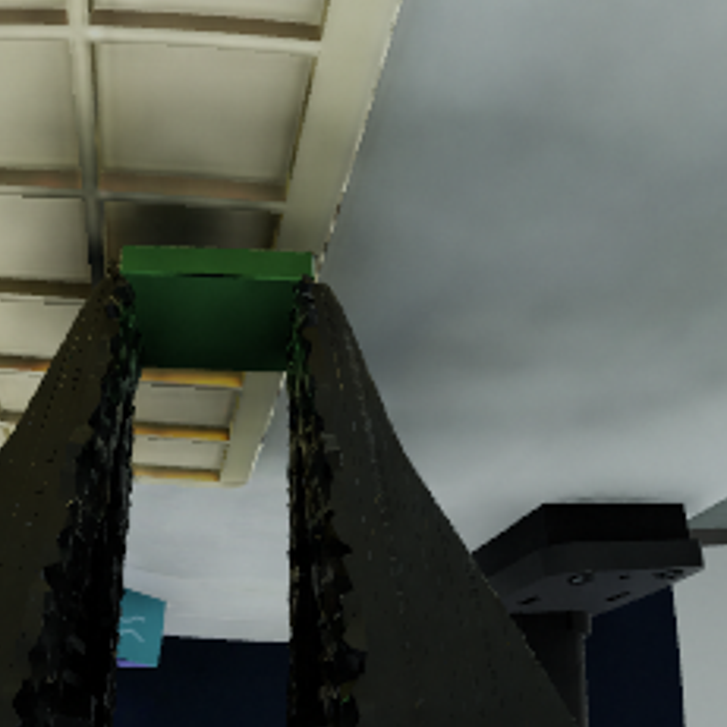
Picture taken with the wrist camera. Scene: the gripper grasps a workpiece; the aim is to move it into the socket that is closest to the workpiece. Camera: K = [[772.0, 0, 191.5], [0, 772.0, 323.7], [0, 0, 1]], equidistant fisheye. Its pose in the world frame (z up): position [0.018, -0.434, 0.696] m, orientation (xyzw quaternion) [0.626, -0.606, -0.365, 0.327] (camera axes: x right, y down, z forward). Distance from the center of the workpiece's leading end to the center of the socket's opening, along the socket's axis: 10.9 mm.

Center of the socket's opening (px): [187, 260]
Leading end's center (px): [215, 300]
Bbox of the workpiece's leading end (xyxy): [121, 243, 313, 348]
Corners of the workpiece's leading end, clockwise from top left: [121, 243], [313, 251], [292, 348], [133, 341]
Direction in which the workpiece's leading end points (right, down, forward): [0.05, -0.85, 0.53]
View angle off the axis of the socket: 54.0 degrees
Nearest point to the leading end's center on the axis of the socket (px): [182, 317]
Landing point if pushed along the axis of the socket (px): [218, 242]
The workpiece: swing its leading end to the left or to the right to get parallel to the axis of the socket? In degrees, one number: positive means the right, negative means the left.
+0.8
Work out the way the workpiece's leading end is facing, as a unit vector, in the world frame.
[-0.01, 0.01, -1.00]
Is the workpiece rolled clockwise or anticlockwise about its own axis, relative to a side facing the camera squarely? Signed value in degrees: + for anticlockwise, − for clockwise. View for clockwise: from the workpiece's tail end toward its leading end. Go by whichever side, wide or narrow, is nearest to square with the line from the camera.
-0.5
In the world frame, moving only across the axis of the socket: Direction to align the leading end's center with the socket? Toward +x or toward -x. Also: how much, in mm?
5.2 mm -x
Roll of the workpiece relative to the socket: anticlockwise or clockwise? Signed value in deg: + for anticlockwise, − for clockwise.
+2.5
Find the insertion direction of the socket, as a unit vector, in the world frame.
[0.00, 0.00, -1.00]
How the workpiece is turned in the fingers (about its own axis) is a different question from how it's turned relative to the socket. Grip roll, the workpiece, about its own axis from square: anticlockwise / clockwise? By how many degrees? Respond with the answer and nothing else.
1.8 degrees clockwise
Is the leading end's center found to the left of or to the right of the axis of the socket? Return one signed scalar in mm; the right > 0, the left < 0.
+4.7
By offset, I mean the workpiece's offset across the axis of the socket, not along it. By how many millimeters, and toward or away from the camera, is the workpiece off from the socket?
5.4 mm toward the camera.
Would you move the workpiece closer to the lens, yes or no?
No
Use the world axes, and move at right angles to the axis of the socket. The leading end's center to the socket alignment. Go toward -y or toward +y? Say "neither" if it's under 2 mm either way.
+y
